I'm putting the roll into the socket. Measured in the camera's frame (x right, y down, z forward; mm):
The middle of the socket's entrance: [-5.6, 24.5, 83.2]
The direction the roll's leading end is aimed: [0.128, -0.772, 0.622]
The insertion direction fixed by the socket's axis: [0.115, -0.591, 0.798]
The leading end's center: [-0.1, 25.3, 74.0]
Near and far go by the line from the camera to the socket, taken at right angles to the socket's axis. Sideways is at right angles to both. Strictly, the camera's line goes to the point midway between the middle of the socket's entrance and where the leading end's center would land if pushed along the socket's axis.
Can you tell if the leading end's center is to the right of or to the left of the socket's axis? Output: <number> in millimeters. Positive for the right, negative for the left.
5.7
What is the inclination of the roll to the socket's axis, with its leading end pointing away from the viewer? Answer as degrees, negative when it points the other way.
-15
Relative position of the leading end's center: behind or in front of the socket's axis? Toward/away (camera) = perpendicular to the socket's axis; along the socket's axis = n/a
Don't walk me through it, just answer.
In front
